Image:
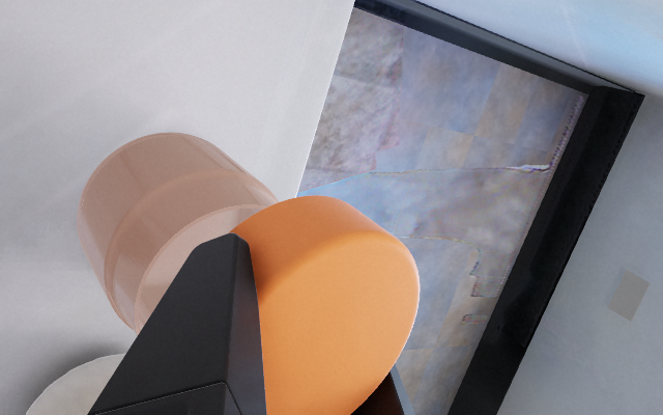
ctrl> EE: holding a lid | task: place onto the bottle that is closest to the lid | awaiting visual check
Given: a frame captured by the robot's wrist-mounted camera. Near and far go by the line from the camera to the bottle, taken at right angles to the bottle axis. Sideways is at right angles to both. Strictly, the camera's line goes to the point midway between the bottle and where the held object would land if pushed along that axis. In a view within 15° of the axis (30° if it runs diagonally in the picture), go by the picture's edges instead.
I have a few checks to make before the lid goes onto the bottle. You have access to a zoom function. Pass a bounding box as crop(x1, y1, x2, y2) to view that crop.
crop(140, 35, 520, 415)
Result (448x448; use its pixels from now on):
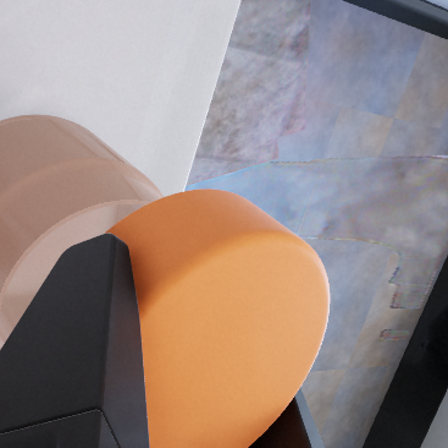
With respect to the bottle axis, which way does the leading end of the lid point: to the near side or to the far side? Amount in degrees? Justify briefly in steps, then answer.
If it were straight, the lid would be seen about 43° from end-on
It's seen about 50° from end-on
Its rear end leans 50 - 43 = 7° to the far side, so its leading end points to the near side
Answer: Near side, 7 deg
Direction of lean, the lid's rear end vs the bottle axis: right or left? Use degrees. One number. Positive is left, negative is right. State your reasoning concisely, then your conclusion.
Leading end at (168, 317)
10 mm back along its center line: (197, 346)
If it were straight, that would be at (193, 344)
The difference has a component of 2.3 px right
At about 5.42 px/mm, that's 2.3 / 5.42 = 0.4 mm
Its rear end leans asin(0.4 / 10) = 2° that way, so its leading end points left
Answer: -2
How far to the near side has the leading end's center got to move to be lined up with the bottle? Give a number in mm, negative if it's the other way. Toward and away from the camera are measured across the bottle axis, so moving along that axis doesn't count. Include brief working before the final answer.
Leading end at (168, 317), bottle at (109, 305)
Gap along the axis ≈ 15.1 mm
Pushed straight on, it lands at (134, 281)
Its miss has a component of 1.1 px to the near side
Scale that way ≈ 3.64 px/mm
Offset = 1.1 / 3.64 = 0.3 mm
Answer: -0.3
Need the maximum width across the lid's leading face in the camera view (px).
291 px
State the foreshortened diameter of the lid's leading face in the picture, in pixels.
186 px
